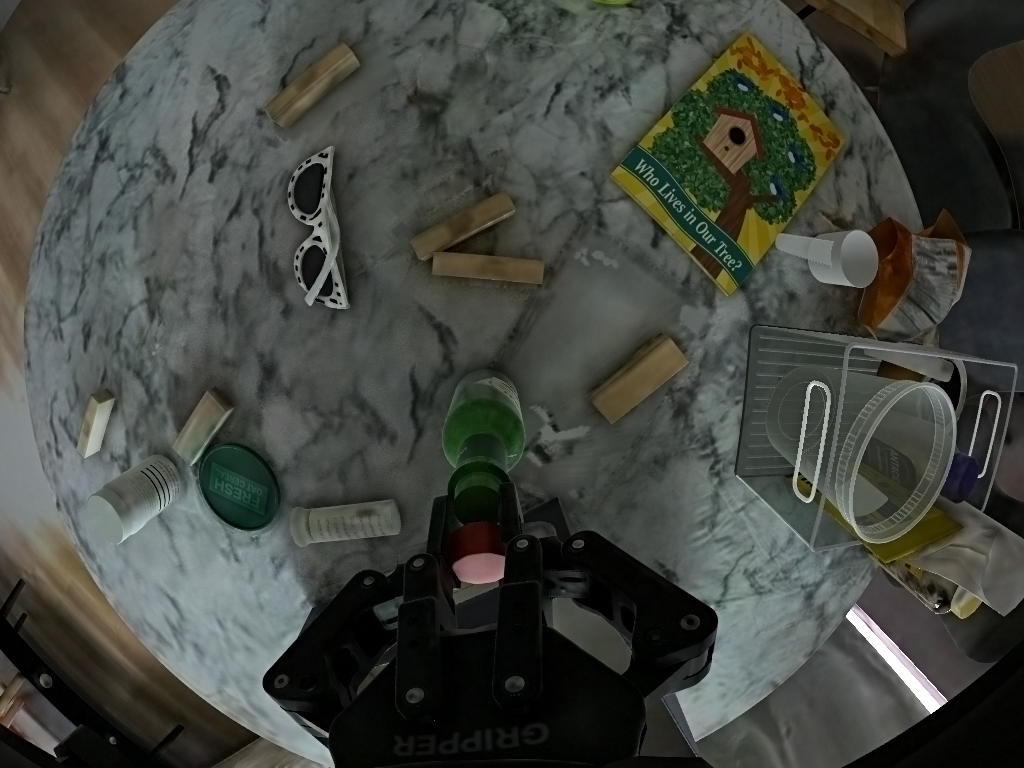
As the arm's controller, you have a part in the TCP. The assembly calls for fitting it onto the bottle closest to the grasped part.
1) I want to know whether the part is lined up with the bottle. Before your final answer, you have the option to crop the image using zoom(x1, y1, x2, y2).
zoom(410, 430, 560, 580)
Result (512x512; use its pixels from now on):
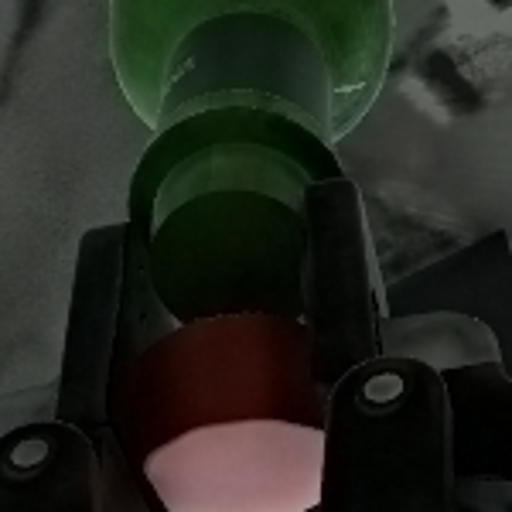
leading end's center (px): x=237, y=371
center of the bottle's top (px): x=234, y=267
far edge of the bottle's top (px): x=230, y=342
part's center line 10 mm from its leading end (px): x=244, y=442
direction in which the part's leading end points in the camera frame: [-0.12, -0.59, 0.80]
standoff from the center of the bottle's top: 7 mm
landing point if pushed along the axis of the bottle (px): x=239, y=342

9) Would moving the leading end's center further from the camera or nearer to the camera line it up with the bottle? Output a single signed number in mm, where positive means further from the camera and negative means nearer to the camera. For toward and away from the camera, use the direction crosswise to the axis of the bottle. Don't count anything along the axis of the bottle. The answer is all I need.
-10

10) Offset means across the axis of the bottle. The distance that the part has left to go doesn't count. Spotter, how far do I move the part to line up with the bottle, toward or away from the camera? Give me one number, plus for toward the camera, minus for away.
+10 mm

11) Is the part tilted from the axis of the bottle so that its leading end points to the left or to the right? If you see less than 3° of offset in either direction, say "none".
left

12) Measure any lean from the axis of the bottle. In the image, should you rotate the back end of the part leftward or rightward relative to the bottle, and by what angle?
Leftward, 6.8°

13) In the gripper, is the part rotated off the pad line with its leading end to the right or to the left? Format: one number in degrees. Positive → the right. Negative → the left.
-0.1

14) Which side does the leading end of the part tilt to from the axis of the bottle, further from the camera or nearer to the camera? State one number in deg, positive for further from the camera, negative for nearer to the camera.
-22.8

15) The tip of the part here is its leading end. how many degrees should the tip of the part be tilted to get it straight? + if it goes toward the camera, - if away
-22.8°

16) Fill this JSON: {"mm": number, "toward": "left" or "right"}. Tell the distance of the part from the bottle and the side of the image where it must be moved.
{"mm": 1, "toward": "left"}

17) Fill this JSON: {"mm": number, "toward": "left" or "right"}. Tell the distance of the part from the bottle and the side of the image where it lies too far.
{"mm": 1, "toward": "right"}
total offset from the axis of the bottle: 10 mm
